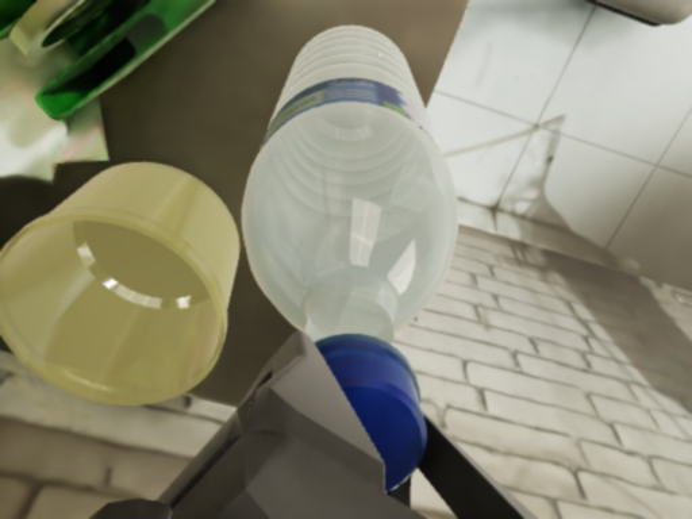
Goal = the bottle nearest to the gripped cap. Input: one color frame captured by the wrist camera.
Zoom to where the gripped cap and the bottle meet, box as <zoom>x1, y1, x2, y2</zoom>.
<zoom>190, 229, 480, 519</zoom>
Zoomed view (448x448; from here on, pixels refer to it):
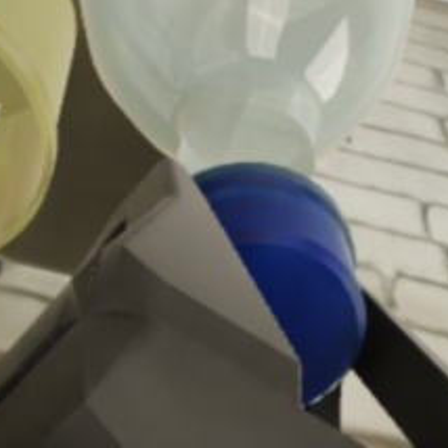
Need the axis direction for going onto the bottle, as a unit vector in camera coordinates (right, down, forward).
[0.01, -0.50, 0.87]
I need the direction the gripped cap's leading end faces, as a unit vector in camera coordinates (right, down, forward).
[-0.05, -0.33, 0.94]
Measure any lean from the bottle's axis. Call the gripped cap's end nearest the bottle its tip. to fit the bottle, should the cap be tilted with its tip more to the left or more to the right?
right
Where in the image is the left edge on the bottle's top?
(177, 160)
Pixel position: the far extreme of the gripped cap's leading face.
(246, 347)
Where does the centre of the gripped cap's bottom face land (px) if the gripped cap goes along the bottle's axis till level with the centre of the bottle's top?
(246, 161)
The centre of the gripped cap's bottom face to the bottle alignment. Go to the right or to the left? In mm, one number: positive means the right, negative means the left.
0.1
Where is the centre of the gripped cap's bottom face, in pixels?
(245, 258)
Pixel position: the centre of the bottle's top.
(246, 160)
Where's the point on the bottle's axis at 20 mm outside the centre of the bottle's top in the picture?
(246, 231)
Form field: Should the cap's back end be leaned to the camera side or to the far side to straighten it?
The back end should be leaned 10.3° to the far side.
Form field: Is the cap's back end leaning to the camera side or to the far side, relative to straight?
The back end leans 10.3° to the camera side.
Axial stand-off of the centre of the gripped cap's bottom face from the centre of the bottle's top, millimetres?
26.4 mm
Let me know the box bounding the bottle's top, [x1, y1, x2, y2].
[177, 103, 315, 214]
